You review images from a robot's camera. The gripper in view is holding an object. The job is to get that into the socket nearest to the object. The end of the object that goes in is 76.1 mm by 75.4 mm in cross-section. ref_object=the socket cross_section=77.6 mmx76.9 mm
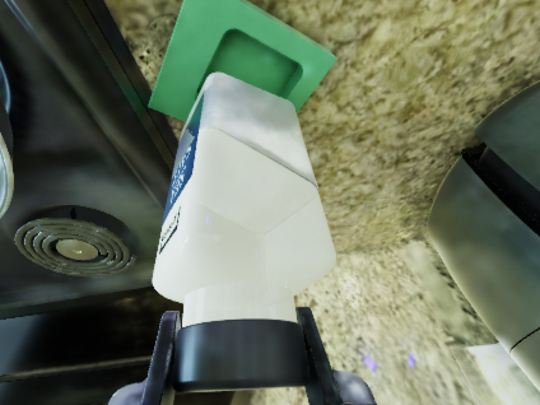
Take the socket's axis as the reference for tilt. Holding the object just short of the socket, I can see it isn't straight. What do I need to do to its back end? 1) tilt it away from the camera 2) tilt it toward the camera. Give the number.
2
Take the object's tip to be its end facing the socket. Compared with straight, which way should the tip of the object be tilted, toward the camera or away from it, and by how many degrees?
Away from the camera, 8°
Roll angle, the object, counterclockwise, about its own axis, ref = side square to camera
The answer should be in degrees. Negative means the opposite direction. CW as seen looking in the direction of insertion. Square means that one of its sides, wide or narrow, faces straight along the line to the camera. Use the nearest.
-27
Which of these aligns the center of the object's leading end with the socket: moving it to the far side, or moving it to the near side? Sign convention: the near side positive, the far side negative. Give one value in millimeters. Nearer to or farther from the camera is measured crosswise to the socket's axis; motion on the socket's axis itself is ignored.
15.6
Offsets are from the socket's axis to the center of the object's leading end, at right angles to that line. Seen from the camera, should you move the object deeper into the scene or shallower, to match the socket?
Shallower
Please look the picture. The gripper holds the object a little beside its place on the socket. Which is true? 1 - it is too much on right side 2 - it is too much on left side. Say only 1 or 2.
2
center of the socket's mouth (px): (247,85)
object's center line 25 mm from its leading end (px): (236,140)
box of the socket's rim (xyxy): [191, 22, 308, 133]
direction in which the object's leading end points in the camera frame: [-0.04, -0.73, 0.69]
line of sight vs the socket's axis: 25°
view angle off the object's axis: 40°
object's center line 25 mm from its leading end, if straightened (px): (236,136)
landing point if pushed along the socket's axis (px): (235,102)
